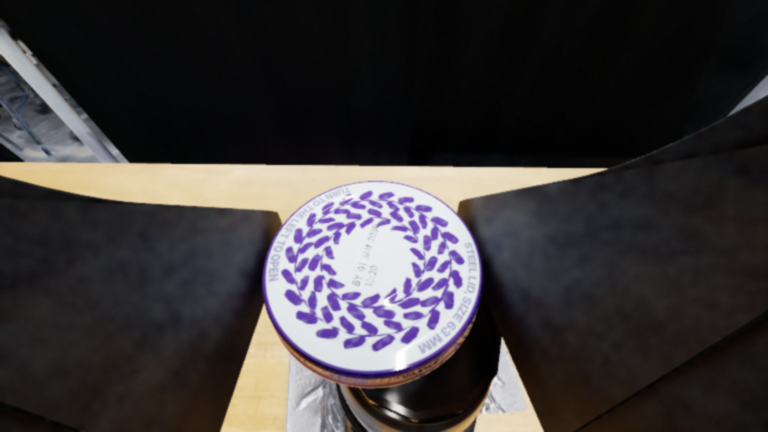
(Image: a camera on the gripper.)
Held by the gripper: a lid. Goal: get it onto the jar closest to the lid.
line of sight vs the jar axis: 20 degrees
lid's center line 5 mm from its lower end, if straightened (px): (373, 262)
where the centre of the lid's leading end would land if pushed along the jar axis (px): (376, 298)
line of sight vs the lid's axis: 29 degrees
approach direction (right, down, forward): [0.01, 0.63, 0.78]
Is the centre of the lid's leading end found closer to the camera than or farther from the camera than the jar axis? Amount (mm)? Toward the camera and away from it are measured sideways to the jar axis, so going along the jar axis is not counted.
farther, 7 mm
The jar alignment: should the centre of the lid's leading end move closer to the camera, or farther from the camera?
closer
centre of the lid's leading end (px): (373, 270)
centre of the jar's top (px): (418, 319)
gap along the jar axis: 23 mm
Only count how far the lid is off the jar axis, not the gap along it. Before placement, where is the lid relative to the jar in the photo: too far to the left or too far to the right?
It's too far to the left.
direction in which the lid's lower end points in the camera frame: [0.01, 0.63, 0.77]
